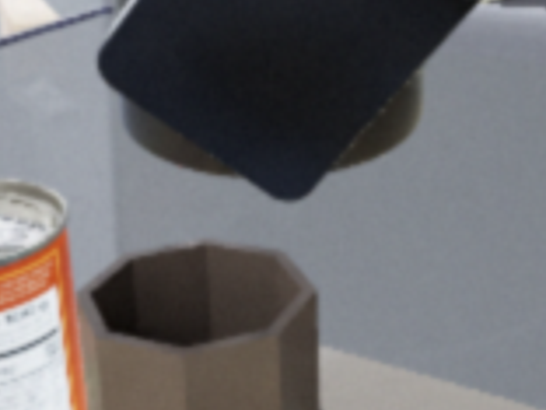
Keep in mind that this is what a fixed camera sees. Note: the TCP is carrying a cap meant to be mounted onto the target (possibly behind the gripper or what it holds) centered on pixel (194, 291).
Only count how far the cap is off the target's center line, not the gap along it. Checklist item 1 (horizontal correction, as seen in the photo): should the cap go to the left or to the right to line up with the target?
Left
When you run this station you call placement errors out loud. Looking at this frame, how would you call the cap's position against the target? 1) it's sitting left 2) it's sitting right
2
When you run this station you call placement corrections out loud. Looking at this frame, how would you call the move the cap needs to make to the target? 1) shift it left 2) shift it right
1
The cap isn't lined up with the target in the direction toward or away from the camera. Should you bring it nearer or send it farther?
Nearer
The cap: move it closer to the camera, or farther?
Closer
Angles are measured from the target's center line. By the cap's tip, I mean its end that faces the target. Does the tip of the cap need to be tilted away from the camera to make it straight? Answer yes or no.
no
